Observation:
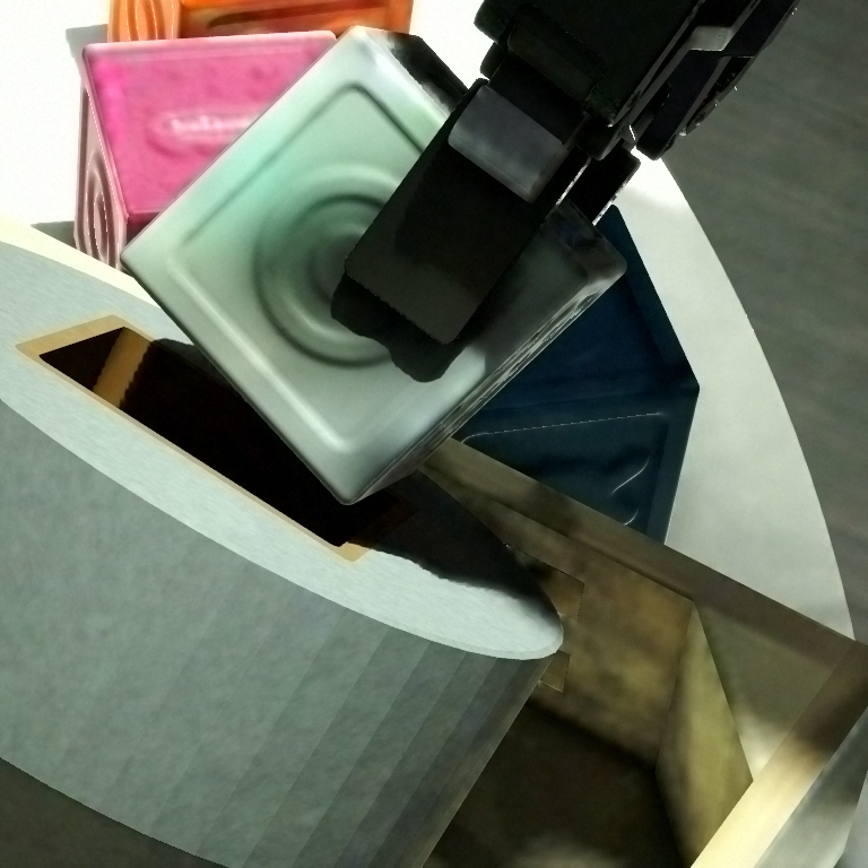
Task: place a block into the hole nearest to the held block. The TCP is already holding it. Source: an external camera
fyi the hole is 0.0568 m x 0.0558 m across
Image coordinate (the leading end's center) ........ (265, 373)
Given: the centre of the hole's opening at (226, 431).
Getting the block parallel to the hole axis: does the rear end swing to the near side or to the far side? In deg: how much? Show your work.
If it were straight, the block would be seen about 79° from end-on
It's seen about 78° from end-on
Its rear end leans 79 - 78 = 1° to the near side, so its leading end points to the far side
Answer: 1° to the far side

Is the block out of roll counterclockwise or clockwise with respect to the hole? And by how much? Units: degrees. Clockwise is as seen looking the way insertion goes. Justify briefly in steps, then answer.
Across its leading end, its midline runs from (154, 253) to (376, 494)
Matched to the hole, that would run from (153, 253) to (377, 494)
So it's rolled about 1° clockwise
Answer: 1° clockwise

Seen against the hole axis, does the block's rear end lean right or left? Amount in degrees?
15° right

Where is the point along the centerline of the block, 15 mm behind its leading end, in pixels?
(329, 311)

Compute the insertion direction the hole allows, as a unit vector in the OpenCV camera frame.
[-0.51, 0.84, 0.19]

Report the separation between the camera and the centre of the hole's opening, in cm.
57.3 cm

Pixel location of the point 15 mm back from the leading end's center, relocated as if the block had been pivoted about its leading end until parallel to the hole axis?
(311, 296)

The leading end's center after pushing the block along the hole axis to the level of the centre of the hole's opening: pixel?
(229, 433)
